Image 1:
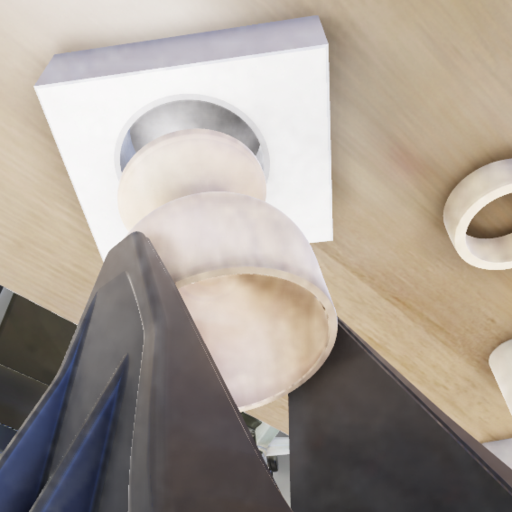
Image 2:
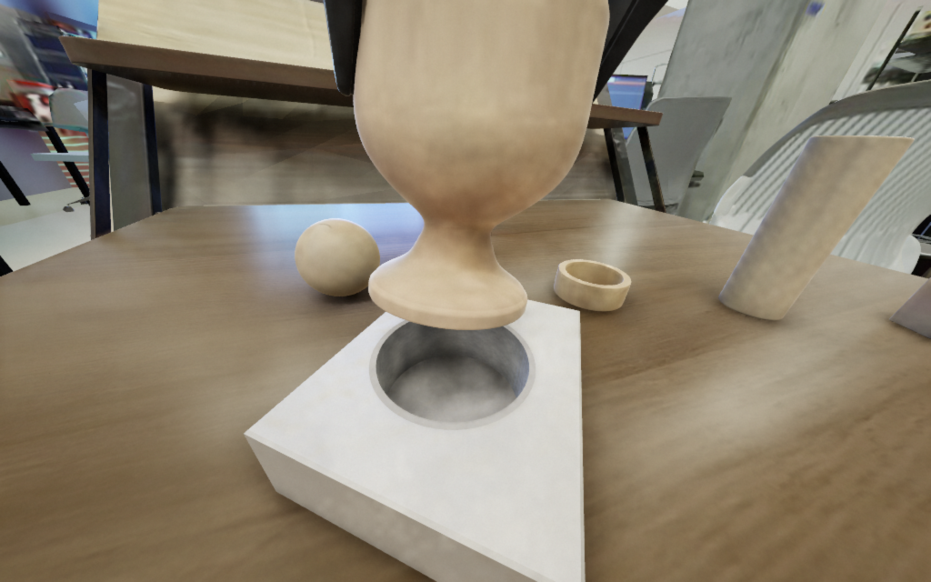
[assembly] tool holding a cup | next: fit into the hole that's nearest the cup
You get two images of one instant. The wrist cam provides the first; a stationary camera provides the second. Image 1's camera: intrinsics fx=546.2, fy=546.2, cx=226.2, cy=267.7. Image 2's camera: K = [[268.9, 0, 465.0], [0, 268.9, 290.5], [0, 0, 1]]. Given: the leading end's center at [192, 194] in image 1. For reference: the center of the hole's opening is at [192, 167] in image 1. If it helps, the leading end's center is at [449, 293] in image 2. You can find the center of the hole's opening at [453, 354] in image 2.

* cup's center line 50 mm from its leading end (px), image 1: [222, 326]
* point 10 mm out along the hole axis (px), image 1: [190, 185]
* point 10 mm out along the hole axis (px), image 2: [455, 326]
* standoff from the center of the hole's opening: 19.1 mm
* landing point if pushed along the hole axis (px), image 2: [447, 348]
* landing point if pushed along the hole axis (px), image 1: [195, 159]

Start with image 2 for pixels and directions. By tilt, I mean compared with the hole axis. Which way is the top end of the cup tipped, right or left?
It's tipped right.

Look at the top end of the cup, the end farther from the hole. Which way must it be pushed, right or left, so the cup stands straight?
Left

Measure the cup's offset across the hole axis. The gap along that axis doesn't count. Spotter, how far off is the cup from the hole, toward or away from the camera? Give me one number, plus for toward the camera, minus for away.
-2.5 mm

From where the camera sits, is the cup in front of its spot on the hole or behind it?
behind

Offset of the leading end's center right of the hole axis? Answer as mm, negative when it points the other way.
-1.9

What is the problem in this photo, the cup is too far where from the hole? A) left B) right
A

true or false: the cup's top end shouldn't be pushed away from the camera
true
